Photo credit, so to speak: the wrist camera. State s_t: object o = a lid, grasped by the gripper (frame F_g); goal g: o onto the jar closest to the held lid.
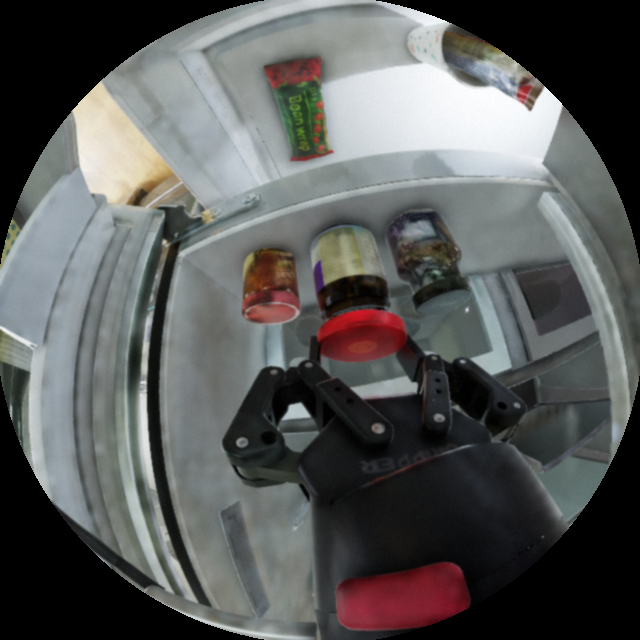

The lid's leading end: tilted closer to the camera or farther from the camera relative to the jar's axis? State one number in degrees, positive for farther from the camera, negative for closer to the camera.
11

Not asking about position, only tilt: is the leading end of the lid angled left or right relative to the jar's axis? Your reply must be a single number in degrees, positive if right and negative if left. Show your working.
Leading end at [361, 333]
10 mm back along its center line: [362, 346]
If it were straight, that would be at [363, 346]
The difference has a component of 0.9 px left
At about 1.41 px/mm, that's 0.9 / 1.41 = 0.6 mm
Its tail end leans asin(0.6 / 10) = 3° that way, so its leading end points right
So: 3
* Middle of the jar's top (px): [357, 318]
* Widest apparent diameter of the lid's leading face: 88 px
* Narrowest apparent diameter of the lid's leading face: 41 px
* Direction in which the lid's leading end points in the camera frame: [-0.01, -0.86, 0.51]
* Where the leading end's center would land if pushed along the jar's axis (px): [355, 304]
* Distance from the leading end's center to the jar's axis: 31.7 mm
